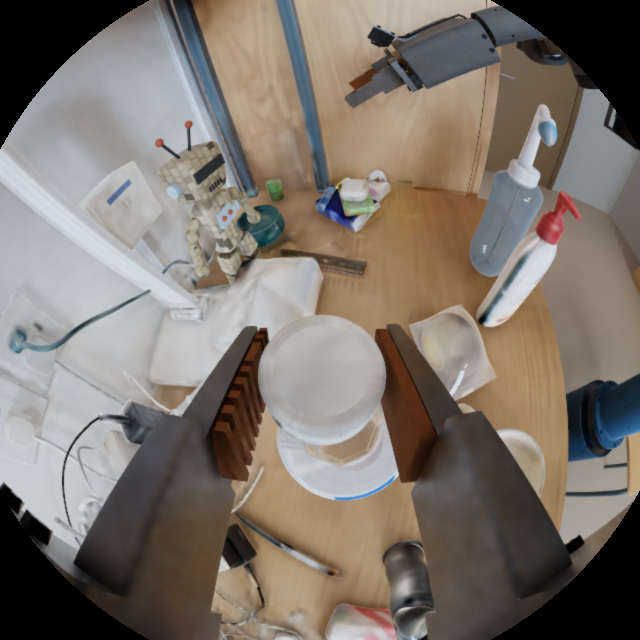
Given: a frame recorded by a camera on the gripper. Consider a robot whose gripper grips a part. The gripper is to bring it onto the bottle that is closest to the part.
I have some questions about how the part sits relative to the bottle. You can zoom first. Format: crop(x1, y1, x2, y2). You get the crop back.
crop(250, 260, 510, 520)
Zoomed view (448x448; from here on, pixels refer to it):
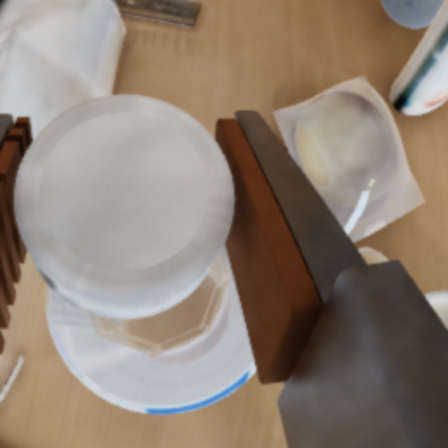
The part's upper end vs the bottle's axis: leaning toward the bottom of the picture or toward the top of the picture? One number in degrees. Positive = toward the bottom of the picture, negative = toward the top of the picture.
-1
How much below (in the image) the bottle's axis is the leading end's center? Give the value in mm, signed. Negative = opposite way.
-8.9
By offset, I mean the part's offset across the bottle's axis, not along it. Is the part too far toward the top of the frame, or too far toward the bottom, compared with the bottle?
Too far toward the top
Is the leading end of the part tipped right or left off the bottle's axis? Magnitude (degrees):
Left, 8°
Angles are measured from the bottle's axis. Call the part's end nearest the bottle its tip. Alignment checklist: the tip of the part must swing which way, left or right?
right
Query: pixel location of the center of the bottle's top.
x=151, y=280
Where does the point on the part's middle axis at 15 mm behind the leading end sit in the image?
x=124, y=191
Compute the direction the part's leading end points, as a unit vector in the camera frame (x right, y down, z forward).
[0.00, 0.52, 0.86]
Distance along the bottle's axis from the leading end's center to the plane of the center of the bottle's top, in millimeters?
Can't tell exactly from nearly end-on: probably 2 to 13 mm. A look from the side would help.
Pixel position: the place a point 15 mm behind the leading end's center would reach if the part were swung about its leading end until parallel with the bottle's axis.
x=107, y=194
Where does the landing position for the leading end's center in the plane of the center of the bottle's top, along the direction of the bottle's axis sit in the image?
x=127, y=228
